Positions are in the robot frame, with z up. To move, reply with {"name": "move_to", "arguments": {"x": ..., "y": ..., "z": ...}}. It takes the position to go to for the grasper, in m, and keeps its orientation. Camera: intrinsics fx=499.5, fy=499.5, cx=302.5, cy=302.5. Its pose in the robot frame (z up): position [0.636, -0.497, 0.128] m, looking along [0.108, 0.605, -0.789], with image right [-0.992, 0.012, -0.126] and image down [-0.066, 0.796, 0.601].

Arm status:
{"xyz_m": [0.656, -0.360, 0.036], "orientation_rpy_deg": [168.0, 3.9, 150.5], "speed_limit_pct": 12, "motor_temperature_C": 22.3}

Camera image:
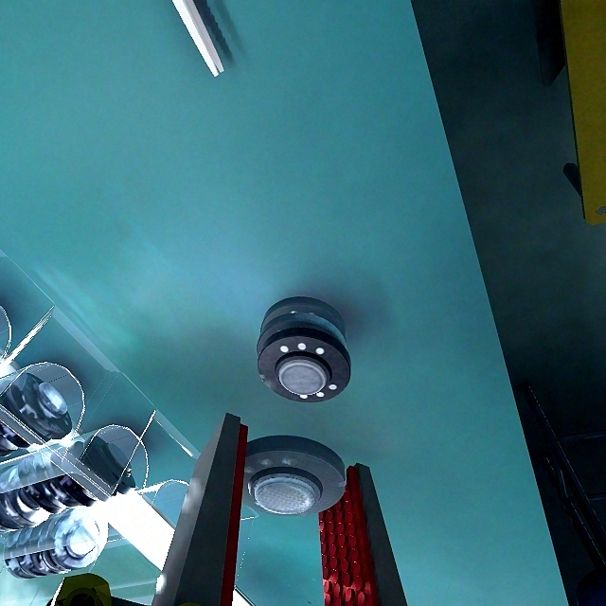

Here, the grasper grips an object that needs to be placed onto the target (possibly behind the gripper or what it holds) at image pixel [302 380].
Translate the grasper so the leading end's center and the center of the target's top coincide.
{"name": "move_to", "arguments": {"x": 0.657, "y": -0.358, "z": -0.005}}
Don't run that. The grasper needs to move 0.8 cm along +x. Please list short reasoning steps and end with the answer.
Now at [0.656, -0.360, 0.036]
Move by [0.008, 0.000, 0.000]
x: 0.656 + 0.008 = 0.664
y: -0.360 + 0.000 = -0.360
z: 0.036 + 0.000 = 0.036
Answer: {"name": "move_to", "arguments": {"x": 0.664, "y": -0.360, "z": 0.036}}
